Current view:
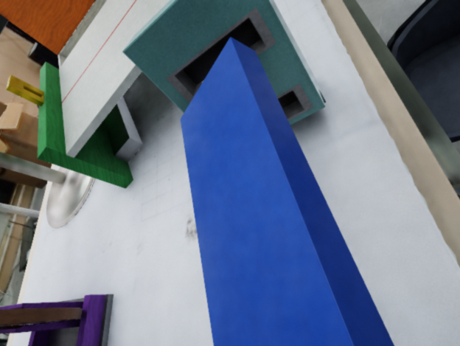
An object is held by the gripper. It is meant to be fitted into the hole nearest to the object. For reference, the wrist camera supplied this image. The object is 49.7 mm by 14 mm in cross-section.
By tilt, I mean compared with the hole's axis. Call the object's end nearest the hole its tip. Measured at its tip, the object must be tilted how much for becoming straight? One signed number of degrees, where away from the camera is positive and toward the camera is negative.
+6°

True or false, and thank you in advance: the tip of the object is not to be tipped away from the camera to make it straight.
False

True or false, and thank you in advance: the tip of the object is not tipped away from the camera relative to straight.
True

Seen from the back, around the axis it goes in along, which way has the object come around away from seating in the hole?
Counterclockwise

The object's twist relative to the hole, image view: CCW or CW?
CCW

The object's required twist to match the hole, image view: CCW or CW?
CW

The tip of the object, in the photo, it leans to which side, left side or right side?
left
